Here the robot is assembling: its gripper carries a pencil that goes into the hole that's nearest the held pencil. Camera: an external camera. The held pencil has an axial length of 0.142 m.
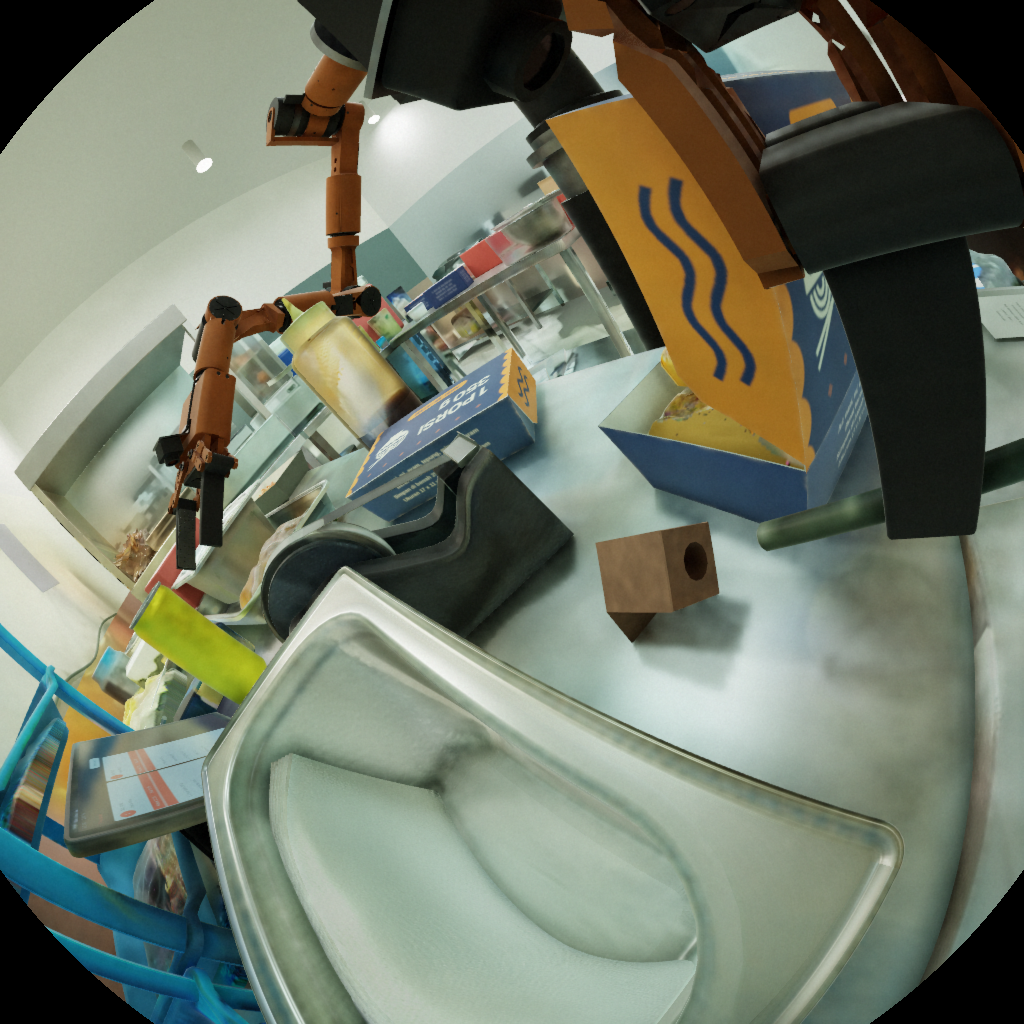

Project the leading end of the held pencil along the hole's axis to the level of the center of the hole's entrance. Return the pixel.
[684, 549]
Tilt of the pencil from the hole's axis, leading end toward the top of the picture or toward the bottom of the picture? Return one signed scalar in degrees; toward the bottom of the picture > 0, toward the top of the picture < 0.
3.5
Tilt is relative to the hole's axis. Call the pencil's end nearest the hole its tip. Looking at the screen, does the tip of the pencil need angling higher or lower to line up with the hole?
Higher
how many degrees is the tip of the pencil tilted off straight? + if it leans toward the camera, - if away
-2.1°
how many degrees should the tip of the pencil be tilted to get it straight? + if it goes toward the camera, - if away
+2.1°
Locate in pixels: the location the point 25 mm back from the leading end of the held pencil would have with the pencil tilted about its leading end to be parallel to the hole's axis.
[843, 522]
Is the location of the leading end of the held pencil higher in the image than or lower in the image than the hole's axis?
higher
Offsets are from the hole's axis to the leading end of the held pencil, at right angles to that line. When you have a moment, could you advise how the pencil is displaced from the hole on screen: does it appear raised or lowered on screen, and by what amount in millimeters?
Raised, 4.2 mm
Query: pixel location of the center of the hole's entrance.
[696, 561]
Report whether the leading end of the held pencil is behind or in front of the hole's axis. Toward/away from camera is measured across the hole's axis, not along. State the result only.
in front
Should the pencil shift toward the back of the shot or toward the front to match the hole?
Toward the back
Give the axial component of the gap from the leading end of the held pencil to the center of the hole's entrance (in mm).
29.6
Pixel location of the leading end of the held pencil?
[762, 537]
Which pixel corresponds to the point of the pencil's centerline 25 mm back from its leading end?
[841, 516]
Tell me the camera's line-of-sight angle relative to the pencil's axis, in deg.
59.7
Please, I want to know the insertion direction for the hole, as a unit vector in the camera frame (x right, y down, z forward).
[-0.47, 0.18, 0.87]
